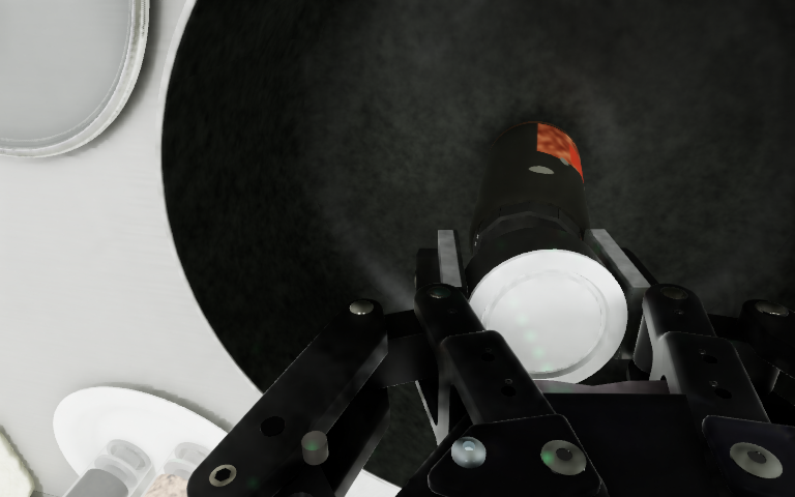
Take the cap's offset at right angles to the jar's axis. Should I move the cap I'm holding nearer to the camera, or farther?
I should move it farther.

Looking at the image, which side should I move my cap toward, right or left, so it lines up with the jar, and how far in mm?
Left, 1.5 mm

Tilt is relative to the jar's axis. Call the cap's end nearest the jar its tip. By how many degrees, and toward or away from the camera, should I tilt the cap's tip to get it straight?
8 degrees, toward the camera.

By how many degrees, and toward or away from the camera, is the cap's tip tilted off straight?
8 degrees, away from the camera.

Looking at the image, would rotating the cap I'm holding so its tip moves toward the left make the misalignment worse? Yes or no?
Yes

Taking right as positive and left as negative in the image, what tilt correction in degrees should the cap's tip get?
13°

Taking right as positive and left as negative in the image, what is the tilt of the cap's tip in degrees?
-13°
